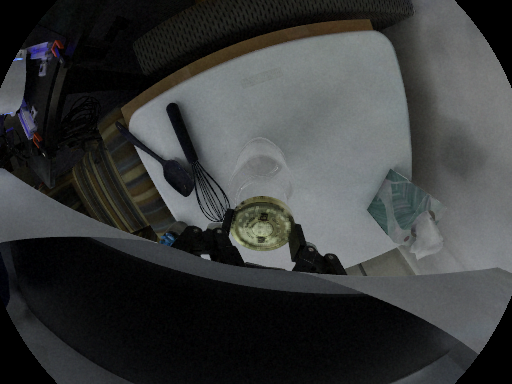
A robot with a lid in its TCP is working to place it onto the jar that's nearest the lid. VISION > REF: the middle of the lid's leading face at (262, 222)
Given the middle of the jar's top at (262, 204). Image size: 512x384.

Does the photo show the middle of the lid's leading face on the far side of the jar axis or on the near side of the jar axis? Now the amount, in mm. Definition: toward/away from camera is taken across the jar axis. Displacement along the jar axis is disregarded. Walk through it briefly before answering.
Leading end at (262, 222), jar at (262, 204)
Gap along the axis ≈ 21.6 mm
Pushed straight on, it lands at (262, 211)
Its miss has a component of 6.5 px to the far side
Scale that way ≈ 0.76 px/mm
Offset = 6.5 / 0.76 = 8.6 mm
=> 8.6 mm to the far side
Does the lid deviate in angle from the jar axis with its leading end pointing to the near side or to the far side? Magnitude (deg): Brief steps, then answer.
If it were straight, the lid would be seen about 36° from end-on
It's seen about 40° from end-on
Its rear end leans 40 - 36 = 4° to the far side, so its leading end points to the near side
=> 4° to the near side
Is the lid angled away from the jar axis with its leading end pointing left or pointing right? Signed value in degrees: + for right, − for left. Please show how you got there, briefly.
Leading end at (262, 222)
10 mm back along its center line: (262, 229)
If it were straight, that would be at (262, 228)
The difference has a component of 0.3 px left
At about 1.01 px/mm, that's 0.3 / 1.01 = 0.3 mm
Its rear end leans asin(0.3 / 10) = 2° that way, so its leading end points right
=> +2
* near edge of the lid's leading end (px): (261, 195)
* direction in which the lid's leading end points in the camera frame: [0.04, -0.51, 0.86]
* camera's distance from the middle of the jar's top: 21.0 cm
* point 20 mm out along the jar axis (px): (262, 215)
